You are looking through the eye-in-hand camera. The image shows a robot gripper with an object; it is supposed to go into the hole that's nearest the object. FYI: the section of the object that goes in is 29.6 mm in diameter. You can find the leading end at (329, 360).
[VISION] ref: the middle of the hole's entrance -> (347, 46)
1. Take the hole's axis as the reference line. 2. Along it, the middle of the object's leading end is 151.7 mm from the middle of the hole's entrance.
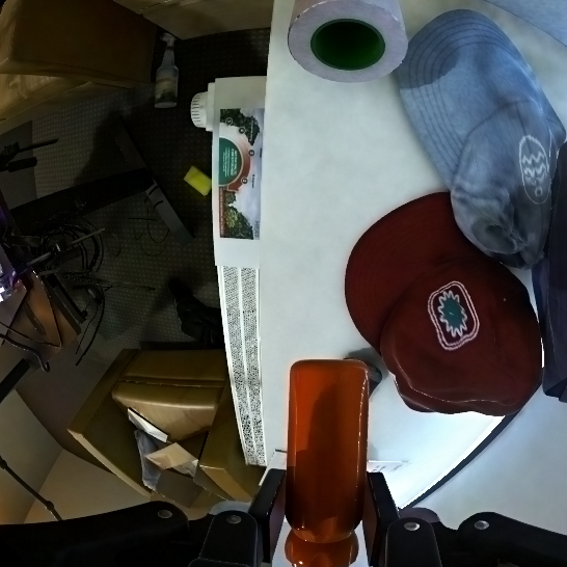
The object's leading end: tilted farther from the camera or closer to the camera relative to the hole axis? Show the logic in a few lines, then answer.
If it were straight, the object would be seen about 104° from end-on
It's seen about 87° from end-on
Its tail end leans 104 - 87 = 17° closer to the camera, so its leading end points farther from the camera
Answer: Farther
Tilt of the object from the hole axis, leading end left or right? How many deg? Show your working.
Leading end at (329, 360)
50 mm back along its center line: (325, 485)
If it were straight, that would be at (317, 468)
The difference has a component of 9.7 px right
At about 2.51 px/mm, that's 9.7 / 2.51 = 3.9 mm
Its tail end leans asin(3.9 / 50) = 4° that way, so its leading end points left
Answer: 4 degrees left
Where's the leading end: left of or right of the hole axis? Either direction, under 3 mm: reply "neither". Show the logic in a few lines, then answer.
Leading end at (329, 360), hole at (347, 46)
Gap along the axis ≈ 151.7 mm
Pushed straight in, it lands at (344, 45)
Its miss has a component of 3.7 px left
Scale that way ≈ 1.92 px/mm
Offset = 3.7 / 1.92 = 1.9 mm
Answer: neither
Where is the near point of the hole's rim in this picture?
(347, 21)
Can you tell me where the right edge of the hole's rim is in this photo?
(381, 48)
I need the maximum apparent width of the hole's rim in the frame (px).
67
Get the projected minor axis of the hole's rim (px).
46
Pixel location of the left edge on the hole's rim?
(314, 46)
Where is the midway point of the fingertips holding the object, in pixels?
(325, 489)
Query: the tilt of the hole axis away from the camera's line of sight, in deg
39
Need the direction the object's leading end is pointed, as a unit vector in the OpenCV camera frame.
[0.03, -0.93, 0.36]
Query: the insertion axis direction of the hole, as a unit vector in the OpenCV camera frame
[0.07, -1.00, 0.06]
